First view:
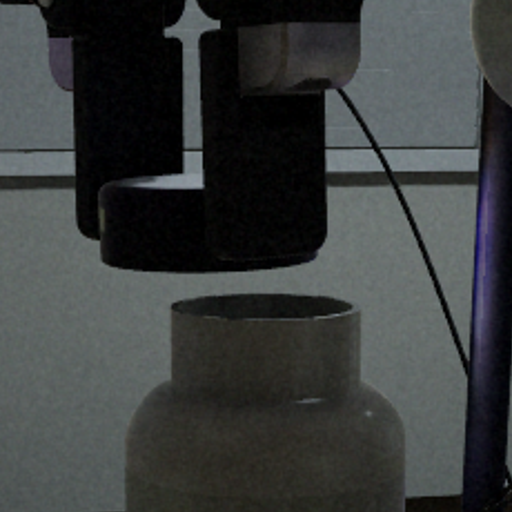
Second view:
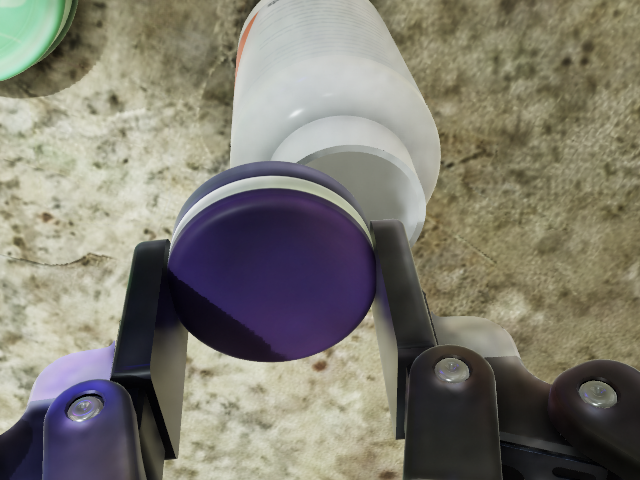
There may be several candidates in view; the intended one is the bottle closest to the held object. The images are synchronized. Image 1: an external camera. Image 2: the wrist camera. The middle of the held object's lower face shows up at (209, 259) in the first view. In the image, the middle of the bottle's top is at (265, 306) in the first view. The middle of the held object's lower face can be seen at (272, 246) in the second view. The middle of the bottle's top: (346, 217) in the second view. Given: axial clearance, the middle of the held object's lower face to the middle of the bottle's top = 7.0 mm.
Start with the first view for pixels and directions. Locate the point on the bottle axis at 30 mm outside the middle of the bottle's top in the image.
(266, 134)

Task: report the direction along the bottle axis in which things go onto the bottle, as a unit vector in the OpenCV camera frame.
[0.00, 0.98, 0.20]

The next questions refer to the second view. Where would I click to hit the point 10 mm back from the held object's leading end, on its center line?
(273, 276)

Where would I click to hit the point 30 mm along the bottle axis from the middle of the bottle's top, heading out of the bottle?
(364, 307)

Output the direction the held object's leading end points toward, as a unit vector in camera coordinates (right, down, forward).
[-0.07, -0.58, 0.81]

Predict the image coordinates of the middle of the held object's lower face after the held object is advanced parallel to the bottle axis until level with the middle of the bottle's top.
(271, 227)

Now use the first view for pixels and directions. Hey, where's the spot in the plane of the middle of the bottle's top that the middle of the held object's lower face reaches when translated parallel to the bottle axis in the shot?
(209, 296)

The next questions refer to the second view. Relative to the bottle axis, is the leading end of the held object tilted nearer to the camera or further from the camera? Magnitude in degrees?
1° nearer

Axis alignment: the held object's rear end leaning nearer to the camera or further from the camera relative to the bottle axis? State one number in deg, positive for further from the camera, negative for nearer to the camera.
+1

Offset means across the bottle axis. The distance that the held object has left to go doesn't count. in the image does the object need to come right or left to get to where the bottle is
right

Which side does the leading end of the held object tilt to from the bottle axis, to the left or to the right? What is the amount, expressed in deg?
0°

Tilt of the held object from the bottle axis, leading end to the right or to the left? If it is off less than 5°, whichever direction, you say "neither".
neither

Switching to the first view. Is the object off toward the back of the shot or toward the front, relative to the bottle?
Toward the back

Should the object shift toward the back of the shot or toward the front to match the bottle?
Toward the front

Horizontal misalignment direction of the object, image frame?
left

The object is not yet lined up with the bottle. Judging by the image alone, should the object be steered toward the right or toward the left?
Toward the right
